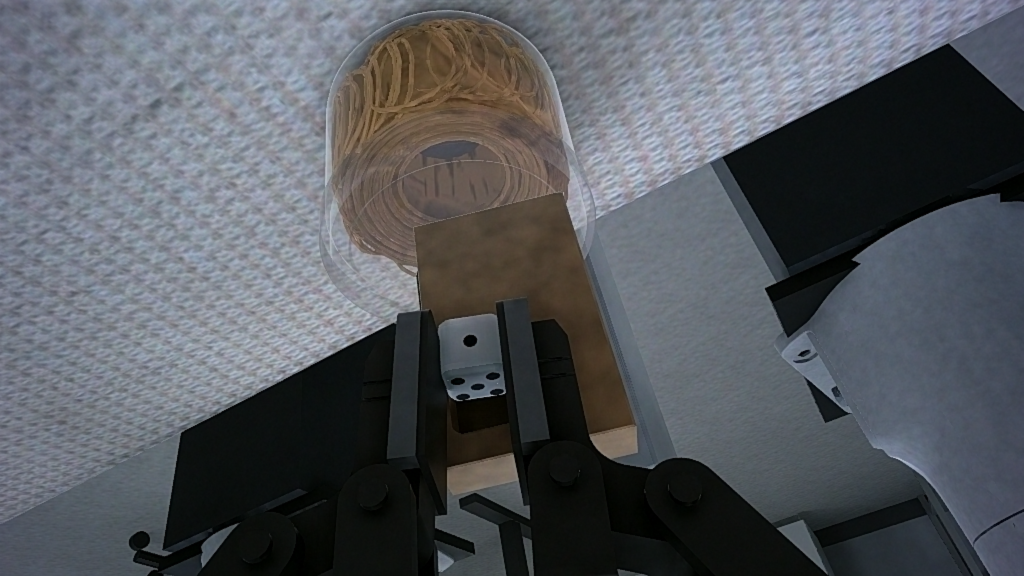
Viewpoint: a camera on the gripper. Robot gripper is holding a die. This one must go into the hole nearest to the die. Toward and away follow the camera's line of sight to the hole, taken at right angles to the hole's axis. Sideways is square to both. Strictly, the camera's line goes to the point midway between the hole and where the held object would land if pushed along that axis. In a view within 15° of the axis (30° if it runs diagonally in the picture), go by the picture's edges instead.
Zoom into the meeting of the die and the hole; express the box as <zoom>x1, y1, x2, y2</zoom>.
<zoom>410, 320, 560, 470</zoom>
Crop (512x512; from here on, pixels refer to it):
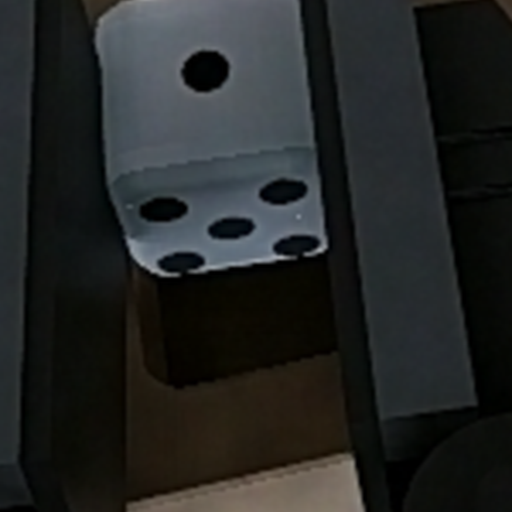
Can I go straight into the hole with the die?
Not yet. Swing the die's tail end 3.2° left and 4.5° away from the camera, pivoting on its leading end. Twist it 3.2° counterclockwise, as seen from its tail end. Move the die 2 mm left and 3 mm towards the camera. Then guide it straight in.
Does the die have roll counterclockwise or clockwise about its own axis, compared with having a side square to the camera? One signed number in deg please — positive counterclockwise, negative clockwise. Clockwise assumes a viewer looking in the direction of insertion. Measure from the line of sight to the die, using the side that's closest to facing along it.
-8.6
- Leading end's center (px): (235, 180)
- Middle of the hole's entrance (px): (243, 270)
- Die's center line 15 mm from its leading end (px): (206, 73)
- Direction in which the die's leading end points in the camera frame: [0.09, 0.57, 0.82]
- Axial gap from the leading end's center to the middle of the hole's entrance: 7 mm
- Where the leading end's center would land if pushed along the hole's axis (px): (255, 226)
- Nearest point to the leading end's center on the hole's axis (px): (223, 224)
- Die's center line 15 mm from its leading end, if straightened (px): (188, 64)
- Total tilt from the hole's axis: 5.5°
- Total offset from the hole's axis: 4 mm
